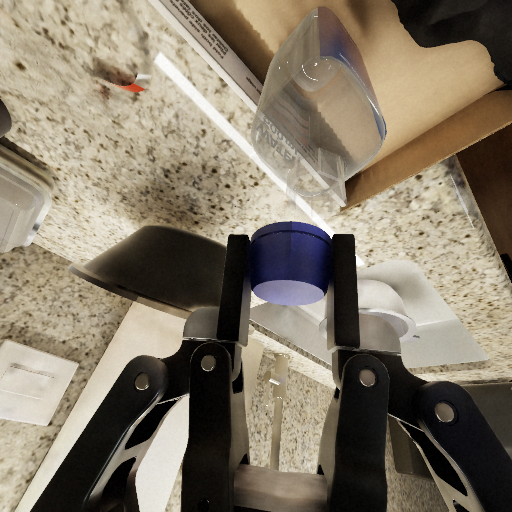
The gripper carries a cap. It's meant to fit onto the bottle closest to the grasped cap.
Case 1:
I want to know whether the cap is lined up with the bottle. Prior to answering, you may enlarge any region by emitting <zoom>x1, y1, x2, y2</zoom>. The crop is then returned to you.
<zoom>200, 140, 370, 310</zoom>
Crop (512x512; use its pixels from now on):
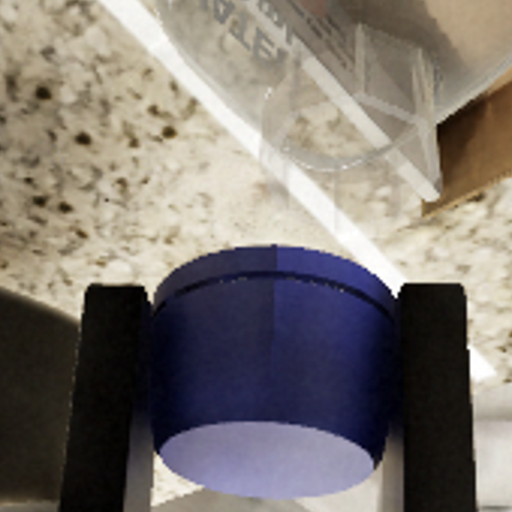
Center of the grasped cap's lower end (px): (272, 309)
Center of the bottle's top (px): (347, 170)
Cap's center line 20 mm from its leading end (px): (264, 452)
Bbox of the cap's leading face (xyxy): [152, 237, 397, 365]
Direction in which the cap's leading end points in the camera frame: [0.10, -0.88, 0.47]
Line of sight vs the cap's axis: 59°
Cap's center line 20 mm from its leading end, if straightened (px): (262, 439)
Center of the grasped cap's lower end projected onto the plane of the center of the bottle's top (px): (281, 182)
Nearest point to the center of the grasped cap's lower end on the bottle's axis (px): (348, 299)

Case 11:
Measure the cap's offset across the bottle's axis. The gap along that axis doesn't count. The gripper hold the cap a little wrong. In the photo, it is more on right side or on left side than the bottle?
Left side

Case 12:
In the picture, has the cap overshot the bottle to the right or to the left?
It has overshot to the left.

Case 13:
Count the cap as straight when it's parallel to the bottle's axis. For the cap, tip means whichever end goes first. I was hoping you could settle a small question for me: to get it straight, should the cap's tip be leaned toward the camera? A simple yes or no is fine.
No

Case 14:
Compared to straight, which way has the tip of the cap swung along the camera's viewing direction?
Toward the camera

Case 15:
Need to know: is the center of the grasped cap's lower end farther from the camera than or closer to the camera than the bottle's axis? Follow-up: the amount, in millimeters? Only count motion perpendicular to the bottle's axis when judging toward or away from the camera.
Farther, 2.3 mm
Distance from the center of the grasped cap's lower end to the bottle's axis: 9.9 mm
